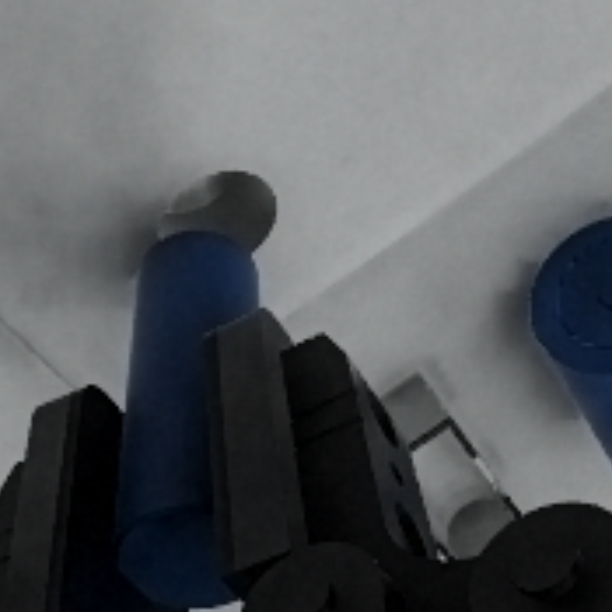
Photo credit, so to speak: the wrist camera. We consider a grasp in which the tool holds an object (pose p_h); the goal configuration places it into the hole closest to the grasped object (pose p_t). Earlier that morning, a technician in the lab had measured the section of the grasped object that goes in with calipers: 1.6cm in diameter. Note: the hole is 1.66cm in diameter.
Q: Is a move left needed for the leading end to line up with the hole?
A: no
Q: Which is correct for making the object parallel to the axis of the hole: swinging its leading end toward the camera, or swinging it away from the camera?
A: toward
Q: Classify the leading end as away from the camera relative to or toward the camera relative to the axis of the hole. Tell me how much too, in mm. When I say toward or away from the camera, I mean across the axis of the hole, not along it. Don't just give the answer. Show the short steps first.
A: Leading end at (198, 278), hole at (219, 223)
Gap along the axis ≈ 5.9 mm
Pushed straight in, it lands at (183, 251)
Its miss has a component of 7.2 px away from the camera
Scale that way ≈ 5.36 px/mm
Offset = 7.2 / 5.36 = 1.3 mm
=> away, 1.3 mm
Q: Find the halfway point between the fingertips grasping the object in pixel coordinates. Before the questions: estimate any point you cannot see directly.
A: (195, 453)
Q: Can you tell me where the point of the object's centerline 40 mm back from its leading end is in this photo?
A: (196, 492)
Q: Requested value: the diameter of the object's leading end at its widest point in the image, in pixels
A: 121 px
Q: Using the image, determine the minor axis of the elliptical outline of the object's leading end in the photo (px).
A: 97 px
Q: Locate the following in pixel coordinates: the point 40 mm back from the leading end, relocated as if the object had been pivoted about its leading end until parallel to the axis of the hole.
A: (324, 500)
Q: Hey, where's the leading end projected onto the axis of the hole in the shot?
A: (235, 249)
